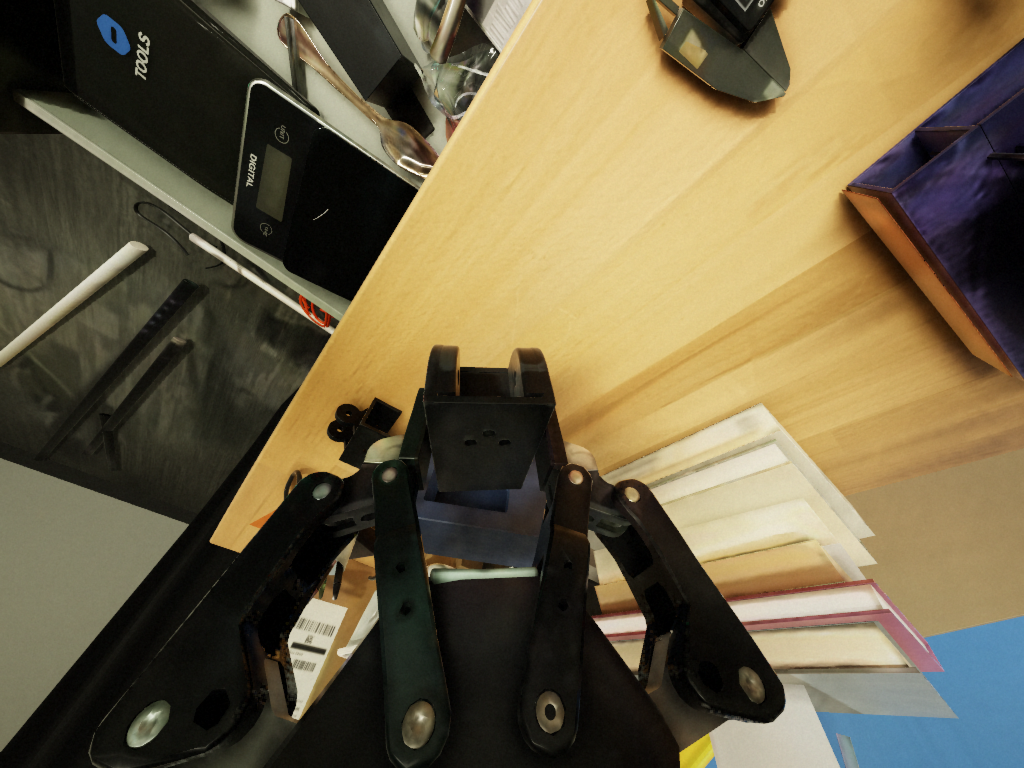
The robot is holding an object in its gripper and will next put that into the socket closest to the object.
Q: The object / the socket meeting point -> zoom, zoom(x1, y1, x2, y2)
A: zoom(330, 260, 660, 590)
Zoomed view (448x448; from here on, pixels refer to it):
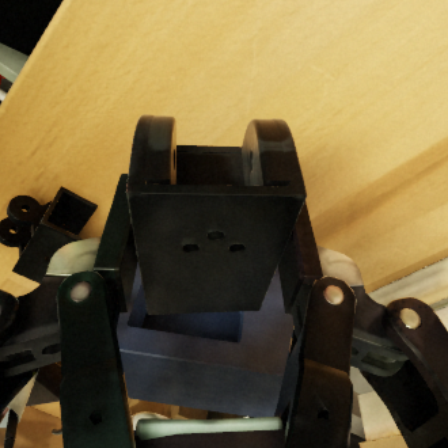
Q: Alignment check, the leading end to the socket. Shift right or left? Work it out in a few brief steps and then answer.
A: Leading end at x=204, y=262, socket at x=194, y=285
Gap along the axis ≈ 25.1 mm
Pushed straight in, it lands at x=201, y=295
Its miss has a component of 7.5 px right
Scale that way ≈ 2.14 px/mm
Offset = 7.5 / 2.14 = 3.5 mm
Answer: left
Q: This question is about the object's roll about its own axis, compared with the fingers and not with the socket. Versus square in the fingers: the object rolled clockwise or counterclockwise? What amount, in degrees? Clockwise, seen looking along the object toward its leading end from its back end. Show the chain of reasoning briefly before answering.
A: Across its leading end, its midline runs from x=150, y=263 to x=255, y=261
Square in the fingers, that would run from x=150, y=261 to x=255, y=263
So it's rolled about 3° counterclockwise
Answer: counterclockwise, 3°
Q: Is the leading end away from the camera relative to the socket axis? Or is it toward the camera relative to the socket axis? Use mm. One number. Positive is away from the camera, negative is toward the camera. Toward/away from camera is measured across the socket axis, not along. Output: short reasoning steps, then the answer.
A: Leading end at x=204, y=262, socket at x=194, y=285
Gap along the axis ≈ 25.1 mm
Pushed straight in, it lands at x=201, y=295
Its miss has a component of 9.5 px toward the camera
Scale that way ≈ 1.86 px/mm
Offset = 9.5 / 1.86 = 5.1 mm
Answer: -5.1
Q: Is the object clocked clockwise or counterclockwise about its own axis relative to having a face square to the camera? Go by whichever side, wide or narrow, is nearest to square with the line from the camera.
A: counterclockwise
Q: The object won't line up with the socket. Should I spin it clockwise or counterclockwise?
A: Spin it 11° clockwise.
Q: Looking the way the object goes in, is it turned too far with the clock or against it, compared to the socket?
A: Against it
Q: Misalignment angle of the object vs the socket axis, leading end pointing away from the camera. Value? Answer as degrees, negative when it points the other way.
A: 10
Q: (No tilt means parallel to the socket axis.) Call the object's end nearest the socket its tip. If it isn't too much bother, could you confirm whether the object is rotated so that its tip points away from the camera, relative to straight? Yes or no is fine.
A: Yes
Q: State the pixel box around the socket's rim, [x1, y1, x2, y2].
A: [126, 238, 250, 343]
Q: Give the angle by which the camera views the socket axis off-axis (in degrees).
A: 34°
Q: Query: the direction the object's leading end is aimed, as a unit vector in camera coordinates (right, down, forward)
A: [-0.13, 0.64, 0.76]
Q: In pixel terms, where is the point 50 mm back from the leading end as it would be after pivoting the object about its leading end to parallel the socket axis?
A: x=211, y=174
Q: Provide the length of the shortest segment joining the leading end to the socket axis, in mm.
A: 6.2 mm
